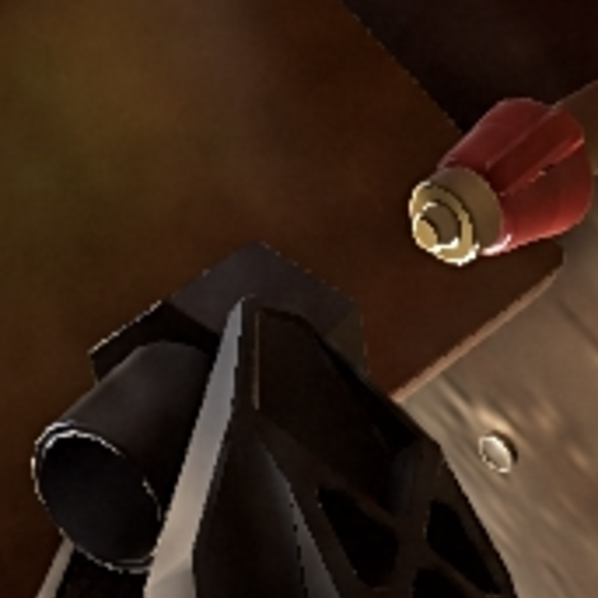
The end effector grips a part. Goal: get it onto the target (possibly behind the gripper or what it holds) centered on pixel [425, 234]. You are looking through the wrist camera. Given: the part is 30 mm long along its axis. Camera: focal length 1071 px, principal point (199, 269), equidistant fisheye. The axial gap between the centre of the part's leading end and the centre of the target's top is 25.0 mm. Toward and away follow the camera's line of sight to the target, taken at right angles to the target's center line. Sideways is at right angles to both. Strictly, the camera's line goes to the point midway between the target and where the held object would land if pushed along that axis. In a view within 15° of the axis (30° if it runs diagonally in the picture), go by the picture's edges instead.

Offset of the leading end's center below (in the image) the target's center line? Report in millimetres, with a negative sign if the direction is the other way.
2.0
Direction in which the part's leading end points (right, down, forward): [0.55, -0.37, 0.75]
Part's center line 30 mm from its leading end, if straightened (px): (32, 500)
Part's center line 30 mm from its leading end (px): (97, 501)
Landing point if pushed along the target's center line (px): (433, 249)
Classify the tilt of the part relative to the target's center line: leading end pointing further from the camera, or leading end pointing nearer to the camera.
Further
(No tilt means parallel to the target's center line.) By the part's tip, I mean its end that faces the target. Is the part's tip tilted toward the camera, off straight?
No.
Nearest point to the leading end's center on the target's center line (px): (265, 333)
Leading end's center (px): (274, 351)
